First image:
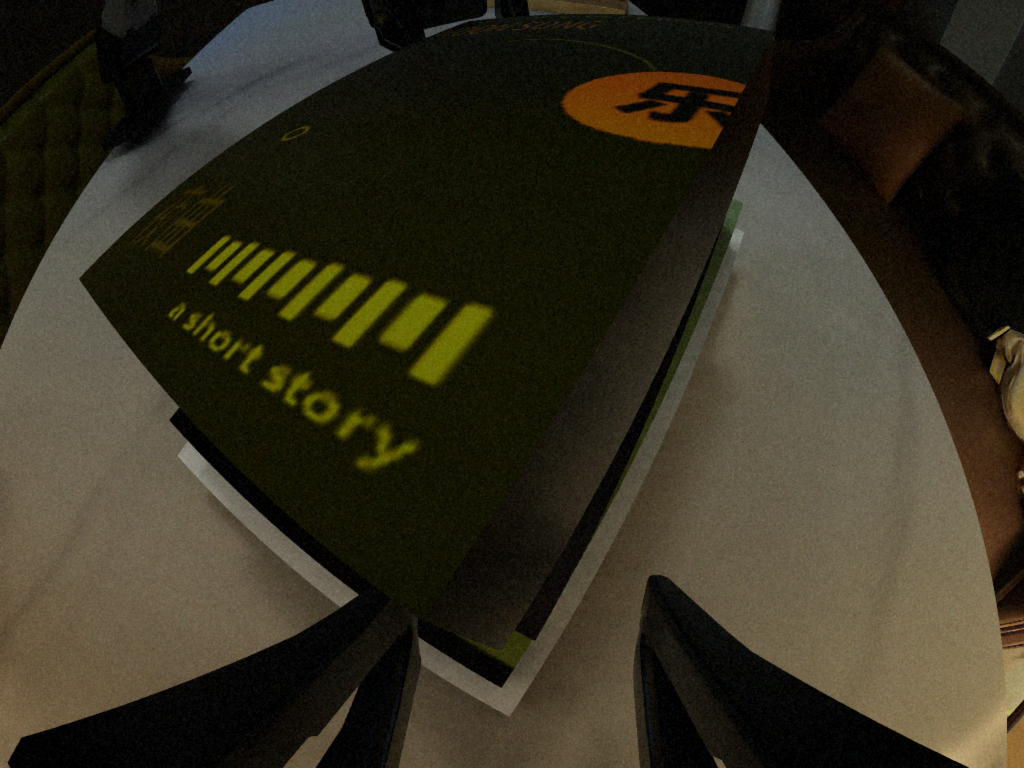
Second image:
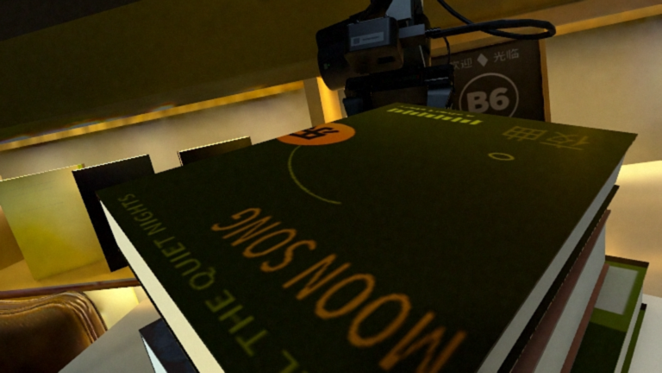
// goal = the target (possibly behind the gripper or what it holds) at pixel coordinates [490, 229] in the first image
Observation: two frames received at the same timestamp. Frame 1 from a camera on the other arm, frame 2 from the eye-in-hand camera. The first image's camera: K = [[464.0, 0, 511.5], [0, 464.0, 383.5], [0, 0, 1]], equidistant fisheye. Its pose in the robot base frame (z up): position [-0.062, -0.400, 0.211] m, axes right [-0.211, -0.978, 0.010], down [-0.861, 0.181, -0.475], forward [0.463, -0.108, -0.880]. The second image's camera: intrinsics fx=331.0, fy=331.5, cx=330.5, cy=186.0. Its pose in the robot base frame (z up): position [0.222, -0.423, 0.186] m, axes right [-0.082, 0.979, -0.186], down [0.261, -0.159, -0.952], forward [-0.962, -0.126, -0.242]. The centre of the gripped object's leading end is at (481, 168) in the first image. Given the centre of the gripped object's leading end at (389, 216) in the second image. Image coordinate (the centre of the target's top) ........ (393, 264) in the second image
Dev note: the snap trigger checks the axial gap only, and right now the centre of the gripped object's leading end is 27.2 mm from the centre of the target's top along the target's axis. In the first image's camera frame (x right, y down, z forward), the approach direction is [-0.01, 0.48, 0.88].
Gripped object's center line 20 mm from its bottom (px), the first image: (467, 111)
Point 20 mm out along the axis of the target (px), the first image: (488, 185)
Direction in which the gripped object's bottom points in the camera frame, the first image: [0.17, 0.59, 0.79]
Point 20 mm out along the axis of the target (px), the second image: (387, 230)
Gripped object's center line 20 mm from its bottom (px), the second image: (390, 181)
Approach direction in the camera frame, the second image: [0.19, 0.95, 0.24]
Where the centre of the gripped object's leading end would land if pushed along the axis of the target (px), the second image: (397, 264)
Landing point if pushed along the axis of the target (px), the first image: (484, 230)

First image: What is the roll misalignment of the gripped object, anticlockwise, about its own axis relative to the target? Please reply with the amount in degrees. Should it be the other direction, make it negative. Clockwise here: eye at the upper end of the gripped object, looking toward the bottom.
-1.7

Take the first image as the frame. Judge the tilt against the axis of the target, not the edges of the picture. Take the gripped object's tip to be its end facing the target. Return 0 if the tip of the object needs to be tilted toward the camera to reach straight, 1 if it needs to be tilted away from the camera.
1

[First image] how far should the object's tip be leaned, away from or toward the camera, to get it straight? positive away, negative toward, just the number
+9.2°

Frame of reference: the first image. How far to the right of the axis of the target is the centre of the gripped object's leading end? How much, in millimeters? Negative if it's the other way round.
-2.1

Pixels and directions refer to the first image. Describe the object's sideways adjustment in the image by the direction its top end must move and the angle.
Right, 9.8°

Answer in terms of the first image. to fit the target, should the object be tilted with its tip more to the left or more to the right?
left
